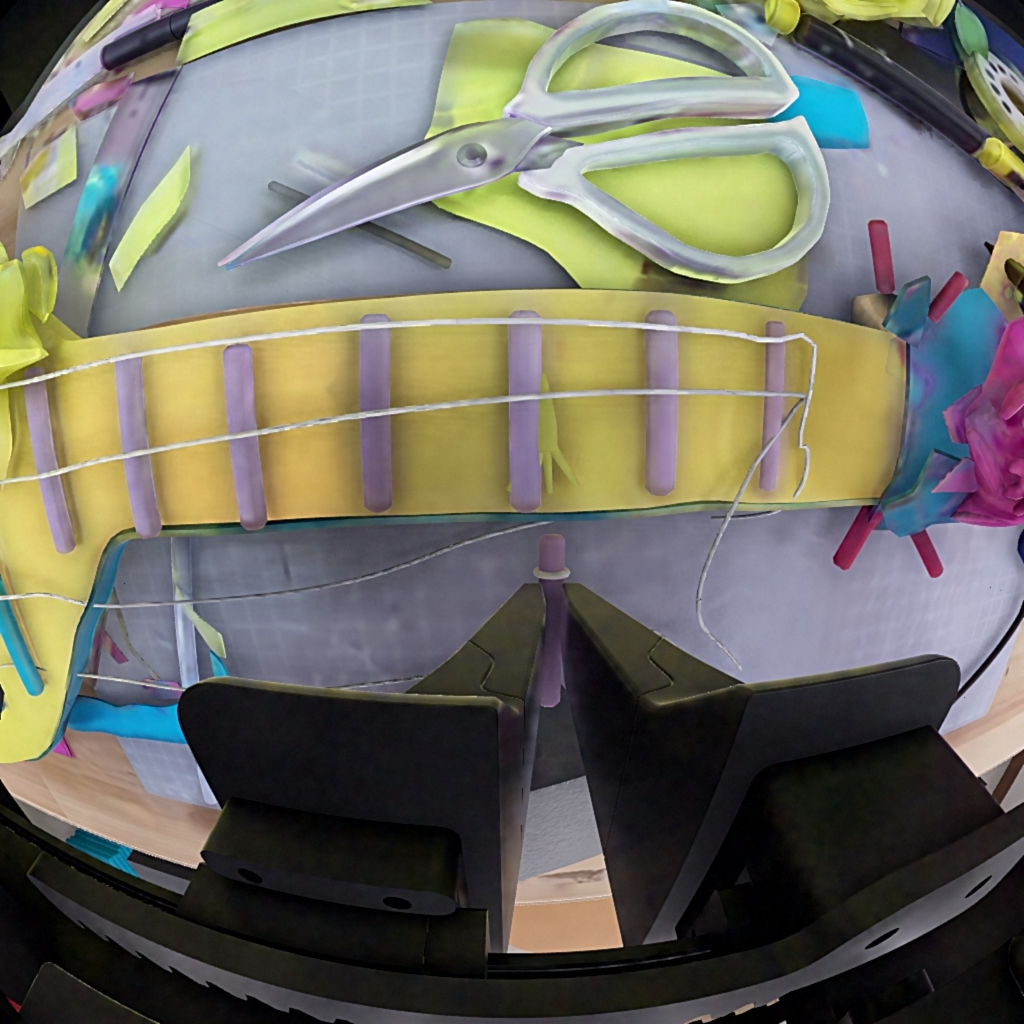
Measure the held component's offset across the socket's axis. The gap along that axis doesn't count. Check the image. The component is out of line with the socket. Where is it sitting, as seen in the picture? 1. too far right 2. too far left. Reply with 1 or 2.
1
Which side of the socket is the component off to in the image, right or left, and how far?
Right, 4.4 mm
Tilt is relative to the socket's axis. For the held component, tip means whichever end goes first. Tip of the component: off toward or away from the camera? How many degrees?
Toward, 7.7°
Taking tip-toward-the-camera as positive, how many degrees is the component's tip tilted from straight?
7.7 degrees
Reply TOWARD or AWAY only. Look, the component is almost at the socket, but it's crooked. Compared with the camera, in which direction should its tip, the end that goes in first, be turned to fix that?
AWAY
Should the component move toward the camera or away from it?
away
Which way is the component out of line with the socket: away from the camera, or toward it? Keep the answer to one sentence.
It is out of line toward the camera.
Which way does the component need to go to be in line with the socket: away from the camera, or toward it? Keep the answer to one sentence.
It needs to go away from the camera.
